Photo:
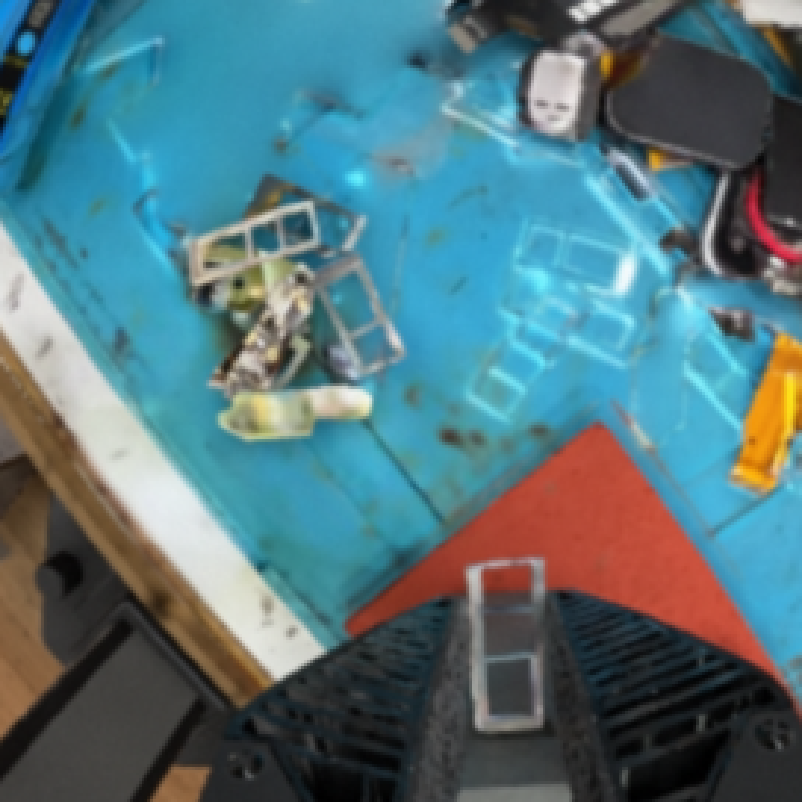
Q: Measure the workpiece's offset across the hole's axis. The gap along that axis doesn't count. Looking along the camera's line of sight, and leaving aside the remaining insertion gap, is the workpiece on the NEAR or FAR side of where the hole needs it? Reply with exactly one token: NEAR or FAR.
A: NEAR
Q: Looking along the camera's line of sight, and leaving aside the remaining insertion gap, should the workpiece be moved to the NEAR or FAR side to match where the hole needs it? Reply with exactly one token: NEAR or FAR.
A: FAR
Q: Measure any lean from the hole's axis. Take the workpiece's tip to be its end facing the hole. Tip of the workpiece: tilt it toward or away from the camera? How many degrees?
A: Away, 4°
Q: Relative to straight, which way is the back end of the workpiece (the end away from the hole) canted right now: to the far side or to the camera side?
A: Far side
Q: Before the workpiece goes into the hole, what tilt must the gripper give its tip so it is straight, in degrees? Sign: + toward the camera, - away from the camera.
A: -4°
